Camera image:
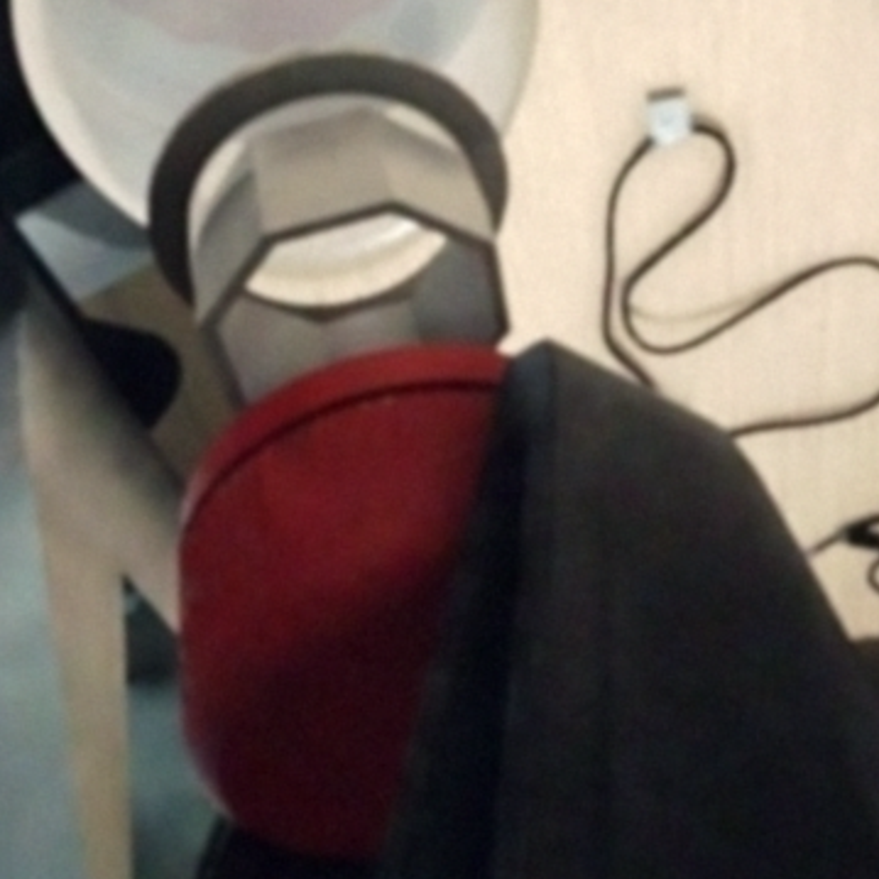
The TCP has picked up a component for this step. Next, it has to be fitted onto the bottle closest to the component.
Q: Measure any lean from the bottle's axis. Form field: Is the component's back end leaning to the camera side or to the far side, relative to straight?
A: The back end leans 2° to the camera side.
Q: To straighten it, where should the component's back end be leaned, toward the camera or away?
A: It should be leaned away from the camera.
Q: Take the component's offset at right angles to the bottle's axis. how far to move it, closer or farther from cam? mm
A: closer, 3.9 mm
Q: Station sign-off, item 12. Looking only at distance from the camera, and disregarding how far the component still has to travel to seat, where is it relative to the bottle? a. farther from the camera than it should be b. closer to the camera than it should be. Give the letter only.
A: a
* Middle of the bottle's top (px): (364, 330)
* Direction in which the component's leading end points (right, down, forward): [-0.22, -0.53, 0.82]
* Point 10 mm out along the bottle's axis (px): (387, 423)
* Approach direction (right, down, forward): [-0.26, -0.55, 0.79]
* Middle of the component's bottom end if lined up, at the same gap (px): (399, 472)
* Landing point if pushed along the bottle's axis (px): (370, 363)
